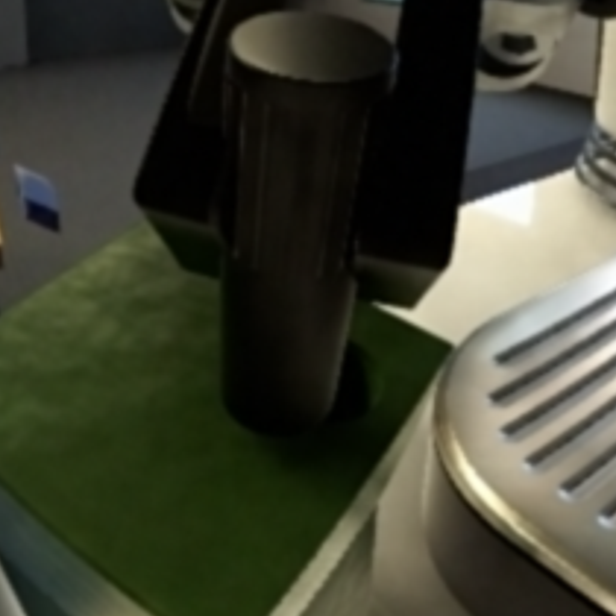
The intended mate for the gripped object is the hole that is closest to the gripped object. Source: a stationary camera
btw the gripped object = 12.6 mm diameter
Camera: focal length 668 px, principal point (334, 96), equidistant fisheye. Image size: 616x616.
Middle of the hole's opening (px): (327, 376)
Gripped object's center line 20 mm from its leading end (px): (289, 264)
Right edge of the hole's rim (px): (383, 388)
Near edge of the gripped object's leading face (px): (264, 436)
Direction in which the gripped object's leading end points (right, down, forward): [-0.11, 0.87, 0.48]
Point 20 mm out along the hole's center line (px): (360, 258)
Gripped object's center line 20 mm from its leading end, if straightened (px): (302, 265)
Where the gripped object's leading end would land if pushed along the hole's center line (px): (274, 407)
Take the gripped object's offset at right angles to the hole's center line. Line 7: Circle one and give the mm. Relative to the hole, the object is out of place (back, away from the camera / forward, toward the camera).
Forward, toward the camera, 6 mm
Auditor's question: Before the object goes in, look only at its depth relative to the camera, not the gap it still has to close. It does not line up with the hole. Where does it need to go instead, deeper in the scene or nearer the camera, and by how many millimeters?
Deeper in the scene, 6 mm
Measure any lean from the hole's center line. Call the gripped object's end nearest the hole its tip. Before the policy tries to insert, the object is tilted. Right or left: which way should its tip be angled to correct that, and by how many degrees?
Left, 3 degrees
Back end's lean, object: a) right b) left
b
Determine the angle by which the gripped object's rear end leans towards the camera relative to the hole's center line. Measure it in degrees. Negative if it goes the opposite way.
1
